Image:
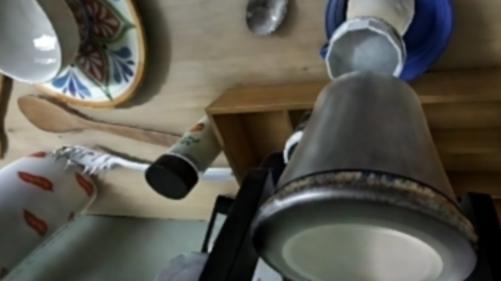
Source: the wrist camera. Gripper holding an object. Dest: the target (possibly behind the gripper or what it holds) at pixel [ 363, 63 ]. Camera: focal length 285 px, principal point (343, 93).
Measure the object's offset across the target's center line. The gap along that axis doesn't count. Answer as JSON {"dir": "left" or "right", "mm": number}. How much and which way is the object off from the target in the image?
{"dir": "right", "mm": 8.5}

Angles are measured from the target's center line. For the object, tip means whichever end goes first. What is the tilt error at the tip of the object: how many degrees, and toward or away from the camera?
8.0° toward the camera

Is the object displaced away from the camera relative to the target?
Yes

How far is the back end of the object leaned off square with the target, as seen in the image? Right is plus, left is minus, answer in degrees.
6.2°
